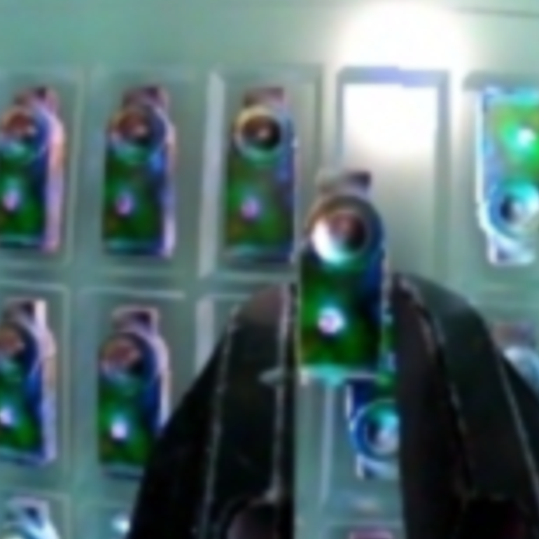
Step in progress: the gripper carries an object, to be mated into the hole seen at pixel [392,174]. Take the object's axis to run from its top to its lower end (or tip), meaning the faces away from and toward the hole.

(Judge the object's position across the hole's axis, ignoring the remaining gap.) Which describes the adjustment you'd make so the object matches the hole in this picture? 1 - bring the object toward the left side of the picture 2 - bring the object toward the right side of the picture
2

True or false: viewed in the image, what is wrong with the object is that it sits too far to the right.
False

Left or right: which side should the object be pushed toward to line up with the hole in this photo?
right

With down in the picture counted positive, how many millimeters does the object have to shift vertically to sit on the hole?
-18 mm

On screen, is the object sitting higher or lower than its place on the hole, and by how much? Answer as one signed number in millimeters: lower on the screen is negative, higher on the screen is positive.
-18 mm
